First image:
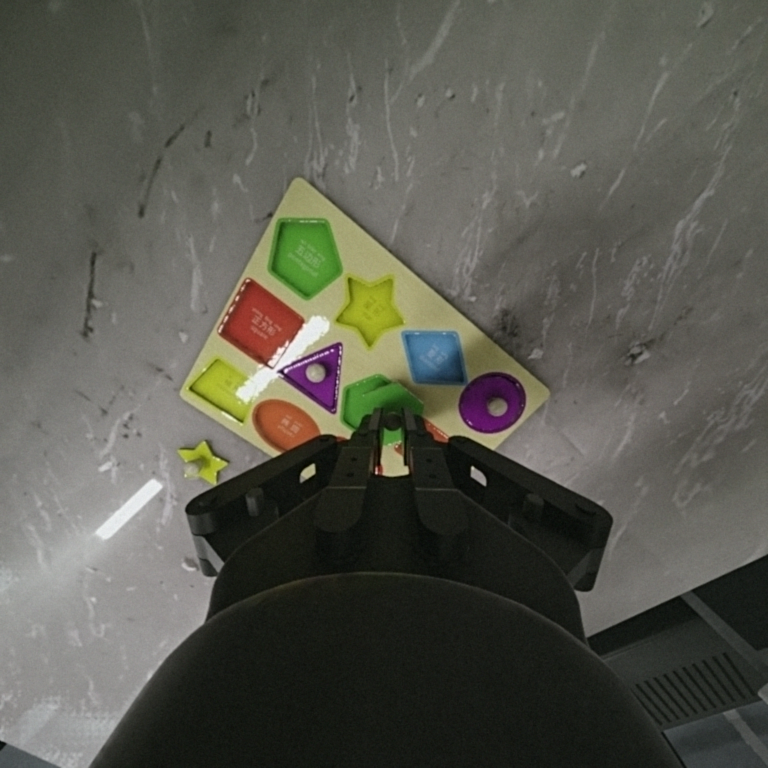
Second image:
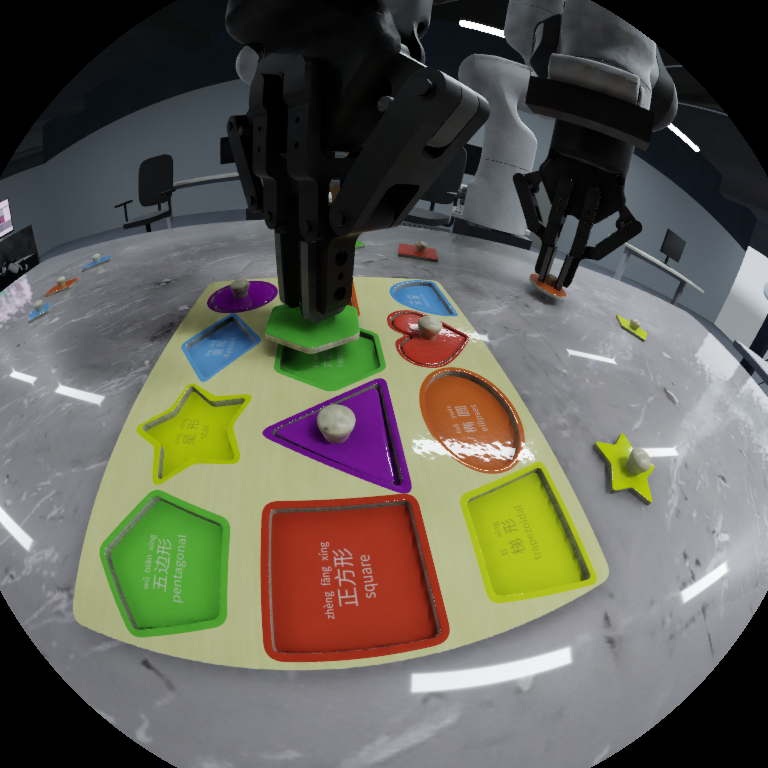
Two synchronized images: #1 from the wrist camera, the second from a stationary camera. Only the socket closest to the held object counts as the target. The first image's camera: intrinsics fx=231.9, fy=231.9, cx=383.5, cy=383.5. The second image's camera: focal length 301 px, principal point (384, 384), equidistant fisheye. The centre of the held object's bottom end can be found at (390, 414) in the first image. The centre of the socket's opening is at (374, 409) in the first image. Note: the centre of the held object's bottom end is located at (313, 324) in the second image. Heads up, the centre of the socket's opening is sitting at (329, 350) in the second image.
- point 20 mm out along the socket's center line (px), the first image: (372, 420)
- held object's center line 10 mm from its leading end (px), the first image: (390, 420)
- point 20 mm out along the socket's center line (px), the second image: (329, 314)
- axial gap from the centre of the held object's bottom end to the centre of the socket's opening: 8.8 mm
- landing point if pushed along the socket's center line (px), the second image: (314, 339)
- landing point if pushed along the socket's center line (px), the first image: (390, 409)

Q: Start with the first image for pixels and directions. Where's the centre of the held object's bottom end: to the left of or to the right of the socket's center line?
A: right

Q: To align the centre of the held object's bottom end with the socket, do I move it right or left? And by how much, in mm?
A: 12.3 mm left

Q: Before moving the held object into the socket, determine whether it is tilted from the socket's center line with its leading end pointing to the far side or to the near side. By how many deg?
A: 1° to the near side

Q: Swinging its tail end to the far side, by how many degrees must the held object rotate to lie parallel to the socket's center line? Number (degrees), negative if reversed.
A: -1
